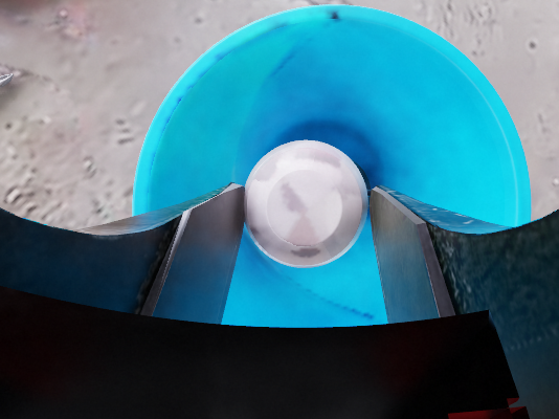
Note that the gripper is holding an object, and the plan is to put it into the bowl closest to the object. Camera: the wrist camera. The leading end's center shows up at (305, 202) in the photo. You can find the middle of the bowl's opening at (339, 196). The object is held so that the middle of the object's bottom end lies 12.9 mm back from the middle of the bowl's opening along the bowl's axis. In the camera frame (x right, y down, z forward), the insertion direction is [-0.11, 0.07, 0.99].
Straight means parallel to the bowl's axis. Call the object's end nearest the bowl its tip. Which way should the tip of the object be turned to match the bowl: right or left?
Left

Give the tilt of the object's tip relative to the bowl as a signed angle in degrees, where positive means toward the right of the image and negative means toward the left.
+4°
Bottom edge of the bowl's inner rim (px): (340, 360)
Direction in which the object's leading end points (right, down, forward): [-0.04, 0.12, 0.99]
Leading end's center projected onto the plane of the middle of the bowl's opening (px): (304, 199)
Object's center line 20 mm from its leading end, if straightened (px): (308, 209)
